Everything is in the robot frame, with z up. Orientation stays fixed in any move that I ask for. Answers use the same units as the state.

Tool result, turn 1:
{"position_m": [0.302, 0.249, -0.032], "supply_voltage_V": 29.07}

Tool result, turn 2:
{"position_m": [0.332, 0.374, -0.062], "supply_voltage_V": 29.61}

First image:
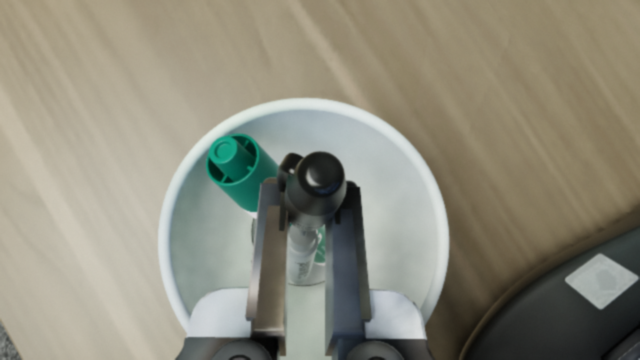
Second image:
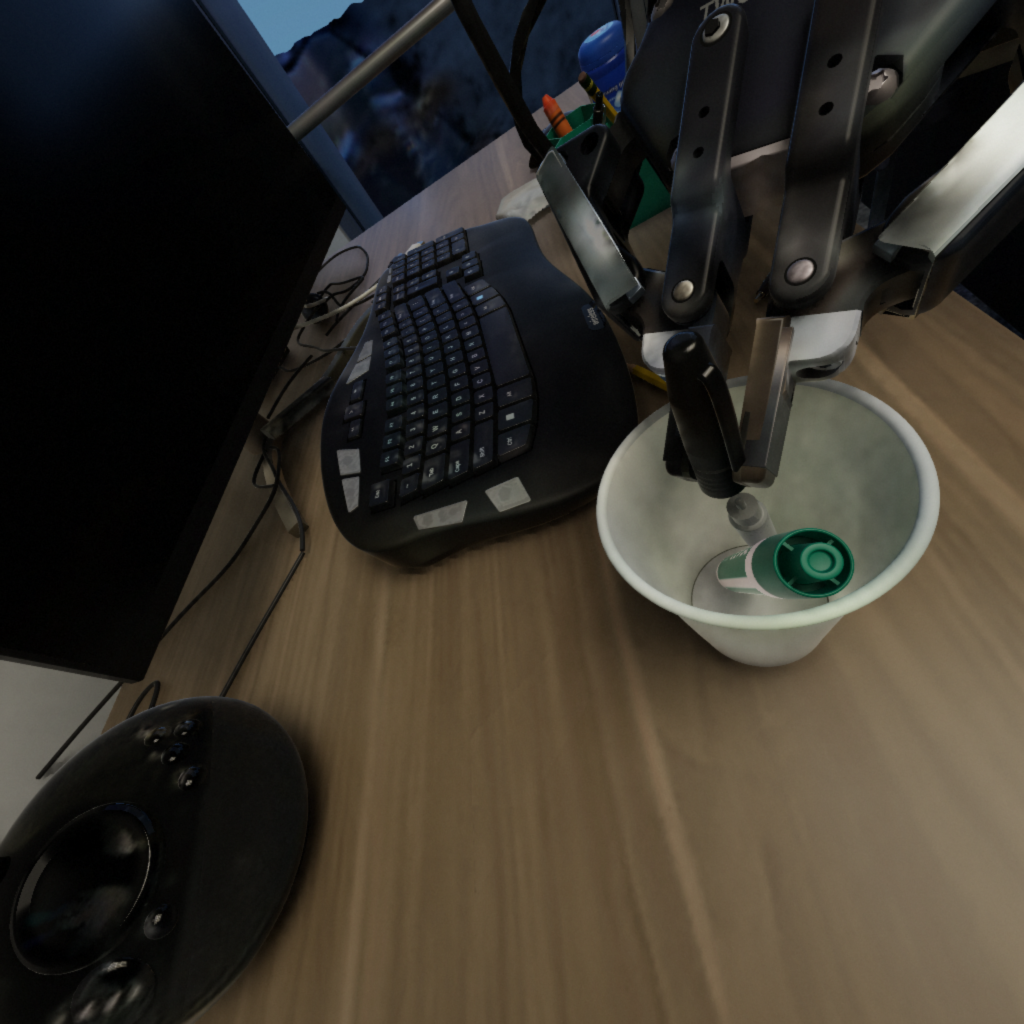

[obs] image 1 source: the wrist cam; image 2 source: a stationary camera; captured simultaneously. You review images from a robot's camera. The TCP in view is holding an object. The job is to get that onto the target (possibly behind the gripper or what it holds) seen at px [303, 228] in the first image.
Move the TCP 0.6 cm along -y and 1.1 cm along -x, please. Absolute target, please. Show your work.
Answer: Now at [0.332, 0.374, -0.062]
Move by [-0.011, -0.006, 0.000]
x: 0.332 - 0.011 = 0.321
y: 0.374 - 0.006 = 0.368
z: -0.062 + 0.000 = -0.062
So: [0.321, 0.368, -0.062]
